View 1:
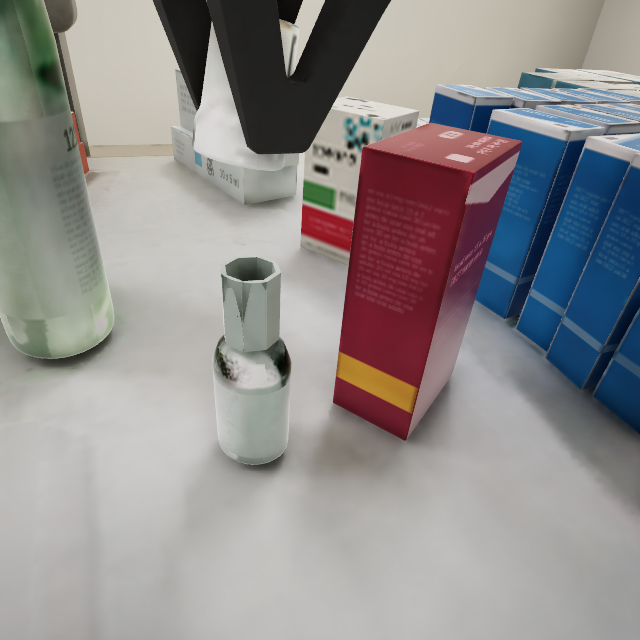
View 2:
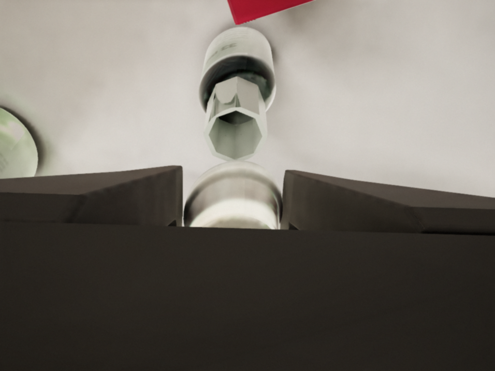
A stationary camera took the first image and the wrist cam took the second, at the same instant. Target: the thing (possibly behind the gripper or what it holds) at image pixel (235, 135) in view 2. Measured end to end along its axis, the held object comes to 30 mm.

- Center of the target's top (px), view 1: [250, 268]
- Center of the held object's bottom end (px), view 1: [238, 158]
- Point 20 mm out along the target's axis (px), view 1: [249, 199]
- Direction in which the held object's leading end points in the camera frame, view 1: [-0.22, 0.86, 0.46]
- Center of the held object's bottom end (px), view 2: [233, 202]
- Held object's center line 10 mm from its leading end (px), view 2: [232, 219]
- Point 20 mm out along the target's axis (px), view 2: [234, 170]
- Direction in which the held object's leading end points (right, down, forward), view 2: [-0.01, -0.32, 0.95]
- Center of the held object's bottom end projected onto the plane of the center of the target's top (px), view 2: [235, 144]
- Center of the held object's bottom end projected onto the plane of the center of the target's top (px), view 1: [241, 270]

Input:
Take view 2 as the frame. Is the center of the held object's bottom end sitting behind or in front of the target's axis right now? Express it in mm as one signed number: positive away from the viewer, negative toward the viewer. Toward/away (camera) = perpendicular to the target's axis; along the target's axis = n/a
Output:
2.7

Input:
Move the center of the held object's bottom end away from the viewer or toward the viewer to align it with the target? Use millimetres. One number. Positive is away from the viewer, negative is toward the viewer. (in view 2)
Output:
-2.7

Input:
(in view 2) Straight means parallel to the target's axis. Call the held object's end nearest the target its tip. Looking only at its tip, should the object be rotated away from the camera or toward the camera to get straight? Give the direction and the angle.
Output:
Toward the camera, 11°

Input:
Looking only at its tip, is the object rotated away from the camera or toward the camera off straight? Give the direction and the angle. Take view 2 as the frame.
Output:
Away from the camera, 11°

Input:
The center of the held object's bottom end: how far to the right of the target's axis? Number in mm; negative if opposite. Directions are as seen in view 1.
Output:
-2.4

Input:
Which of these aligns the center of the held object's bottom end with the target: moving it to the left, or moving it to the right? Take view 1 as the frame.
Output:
Right
